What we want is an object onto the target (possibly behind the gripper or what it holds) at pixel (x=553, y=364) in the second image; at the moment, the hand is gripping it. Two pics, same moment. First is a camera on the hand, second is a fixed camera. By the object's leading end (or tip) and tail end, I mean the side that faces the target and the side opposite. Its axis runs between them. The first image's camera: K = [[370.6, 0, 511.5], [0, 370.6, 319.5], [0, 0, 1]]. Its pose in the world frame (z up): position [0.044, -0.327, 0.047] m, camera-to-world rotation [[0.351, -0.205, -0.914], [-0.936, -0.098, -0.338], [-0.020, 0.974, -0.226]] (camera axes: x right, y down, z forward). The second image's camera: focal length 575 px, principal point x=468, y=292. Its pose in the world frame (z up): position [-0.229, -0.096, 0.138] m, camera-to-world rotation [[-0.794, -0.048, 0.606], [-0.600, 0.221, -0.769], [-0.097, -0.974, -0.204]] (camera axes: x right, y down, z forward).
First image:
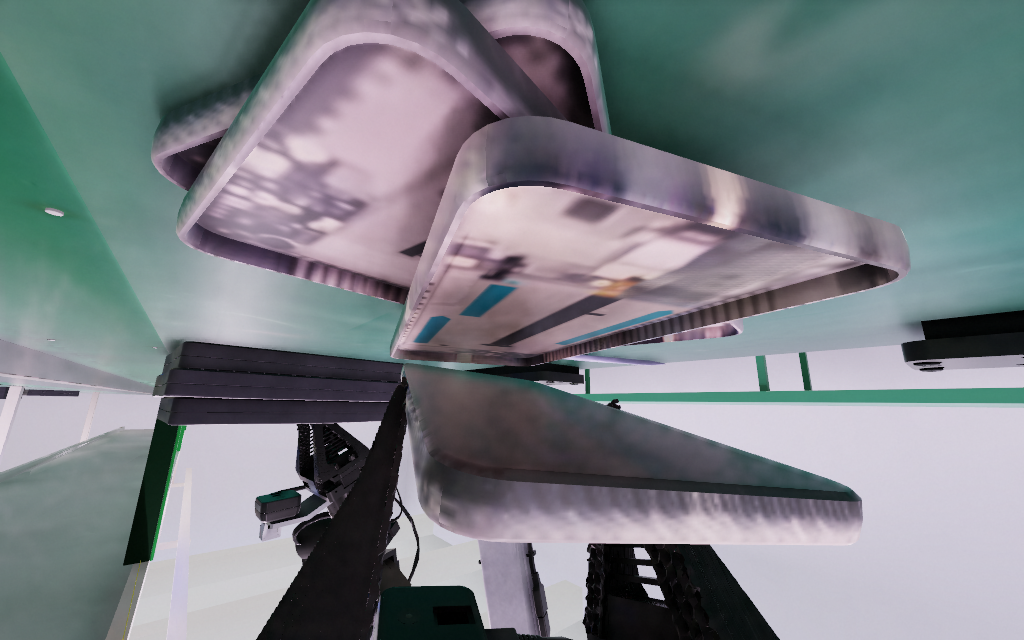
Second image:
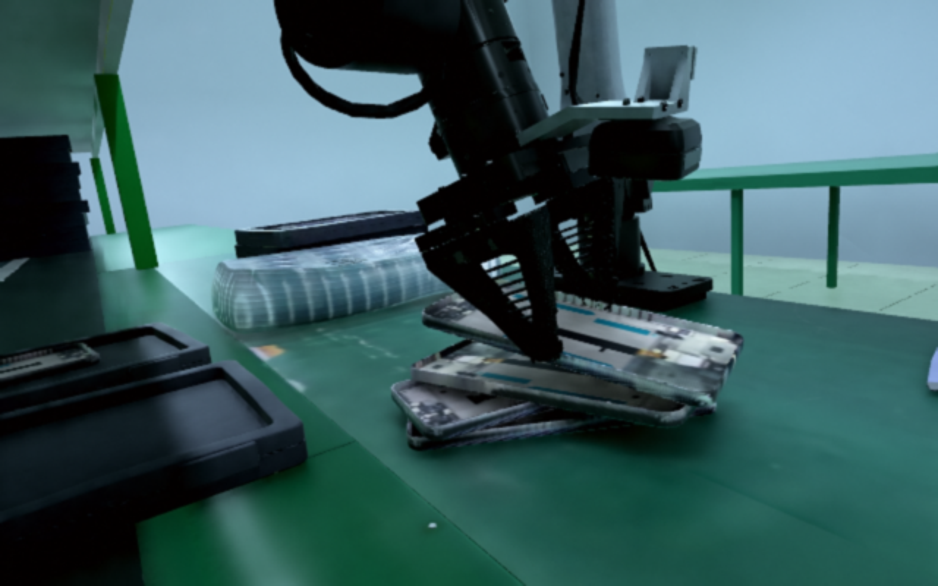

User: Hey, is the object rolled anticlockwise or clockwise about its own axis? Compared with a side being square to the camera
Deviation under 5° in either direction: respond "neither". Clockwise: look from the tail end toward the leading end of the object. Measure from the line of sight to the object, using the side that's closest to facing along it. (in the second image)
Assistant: Clockwise
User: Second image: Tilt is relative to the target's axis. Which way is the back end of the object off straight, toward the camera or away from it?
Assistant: Toward the camera, by 9°.
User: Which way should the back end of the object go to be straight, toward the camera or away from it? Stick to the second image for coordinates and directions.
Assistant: Away from the camera, by 9°.
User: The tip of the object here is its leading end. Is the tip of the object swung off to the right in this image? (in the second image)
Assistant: No.
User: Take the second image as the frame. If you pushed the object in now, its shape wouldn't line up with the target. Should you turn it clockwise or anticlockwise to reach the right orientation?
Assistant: Turn it clockwise.
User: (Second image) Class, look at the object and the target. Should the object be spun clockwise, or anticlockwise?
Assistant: clockwise
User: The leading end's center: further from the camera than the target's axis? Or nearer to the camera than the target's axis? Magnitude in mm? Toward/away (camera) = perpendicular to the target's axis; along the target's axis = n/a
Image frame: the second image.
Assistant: 2.2 mm nearer
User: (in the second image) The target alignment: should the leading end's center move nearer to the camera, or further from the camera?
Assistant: Further
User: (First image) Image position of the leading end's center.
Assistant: x=518, y=394
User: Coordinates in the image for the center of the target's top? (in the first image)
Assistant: x=521, y=338
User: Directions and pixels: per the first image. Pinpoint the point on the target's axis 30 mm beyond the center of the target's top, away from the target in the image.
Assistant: x=520, y=433
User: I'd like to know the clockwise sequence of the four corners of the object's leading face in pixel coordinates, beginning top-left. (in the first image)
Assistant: x=402, y=361, x=533, y=380, x=890, y=497, x=435, y=467
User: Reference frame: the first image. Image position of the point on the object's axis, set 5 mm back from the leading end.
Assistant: x=516, y=408
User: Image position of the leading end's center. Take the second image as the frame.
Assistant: x=572, y=335
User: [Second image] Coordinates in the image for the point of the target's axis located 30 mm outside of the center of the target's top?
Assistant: x=549, y=314
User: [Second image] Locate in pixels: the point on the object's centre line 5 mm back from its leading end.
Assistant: x=573, y=327
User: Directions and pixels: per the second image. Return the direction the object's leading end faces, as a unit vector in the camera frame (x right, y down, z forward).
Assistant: [0.01, 0.93, 0.37]
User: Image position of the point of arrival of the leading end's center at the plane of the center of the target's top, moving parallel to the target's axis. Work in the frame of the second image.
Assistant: x=574, y=365
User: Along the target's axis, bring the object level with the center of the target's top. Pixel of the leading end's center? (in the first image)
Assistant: x=519, y=344
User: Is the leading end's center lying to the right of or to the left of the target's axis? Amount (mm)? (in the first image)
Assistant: 0.6 mm left
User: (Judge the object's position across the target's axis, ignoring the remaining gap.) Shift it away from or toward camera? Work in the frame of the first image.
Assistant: Toward
